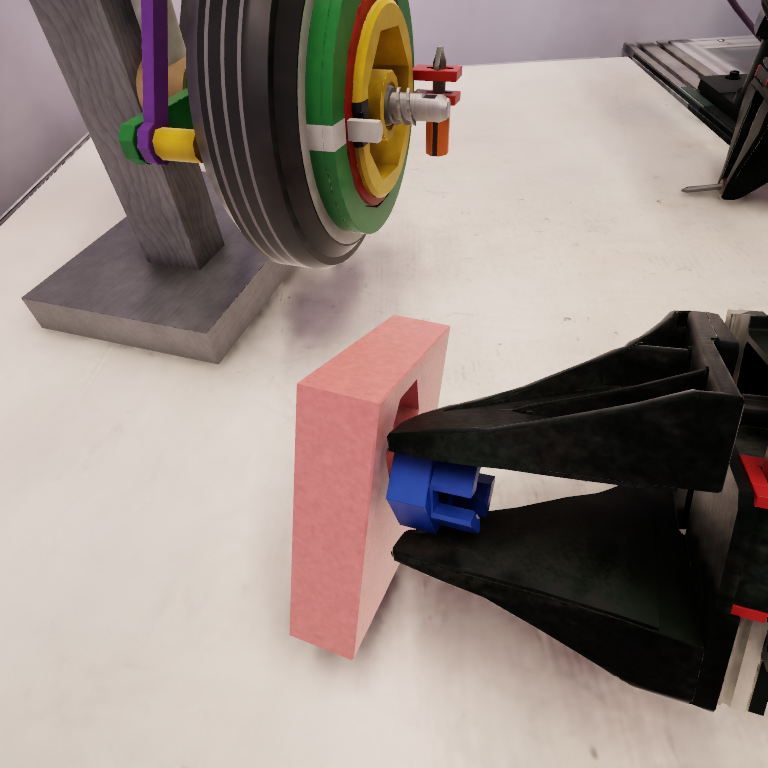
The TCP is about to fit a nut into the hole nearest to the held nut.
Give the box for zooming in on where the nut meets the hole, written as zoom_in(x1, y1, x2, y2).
zoom_in(290, 330, 570, 610)
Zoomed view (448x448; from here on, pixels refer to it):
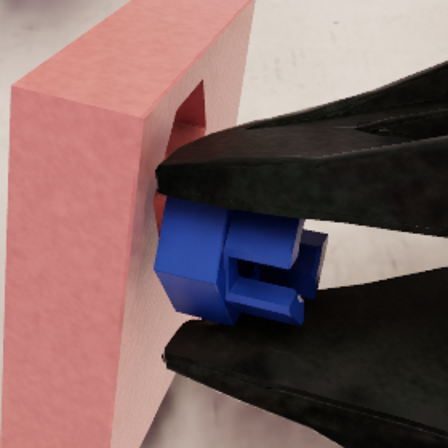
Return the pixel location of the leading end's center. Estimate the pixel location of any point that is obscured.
[190, 225]
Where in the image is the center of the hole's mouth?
[181, 161]
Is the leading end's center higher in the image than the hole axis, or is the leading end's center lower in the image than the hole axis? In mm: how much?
Lower, 11.9 mm
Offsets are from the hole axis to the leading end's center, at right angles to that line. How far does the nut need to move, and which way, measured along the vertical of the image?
11.9 mm toward the top
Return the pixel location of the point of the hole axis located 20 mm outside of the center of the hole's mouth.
[276, 186]
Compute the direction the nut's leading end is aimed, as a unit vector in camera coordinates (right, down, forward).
[-0.90, -0.12, 0.43]
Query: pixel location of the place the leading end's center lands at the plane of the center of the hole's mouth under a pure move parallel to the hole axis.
[159, 216]
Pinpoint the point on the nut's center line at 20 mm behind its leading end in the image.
[289, 245]
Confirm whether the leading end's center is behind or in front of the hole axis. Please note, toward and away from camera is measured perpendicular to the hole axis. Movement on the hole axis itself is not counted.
In front
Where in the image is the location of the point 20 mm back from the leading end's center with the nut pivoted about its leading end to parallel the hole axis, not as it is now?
[290, 253]
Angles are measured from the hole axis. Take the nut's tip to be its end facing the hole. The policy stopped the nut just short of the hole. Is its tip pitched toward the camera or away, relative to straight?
Its tip is pitched away from the camera.
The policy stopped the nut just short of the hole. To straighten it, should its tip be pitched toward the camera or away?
Its tip should be pitched toward the camera.
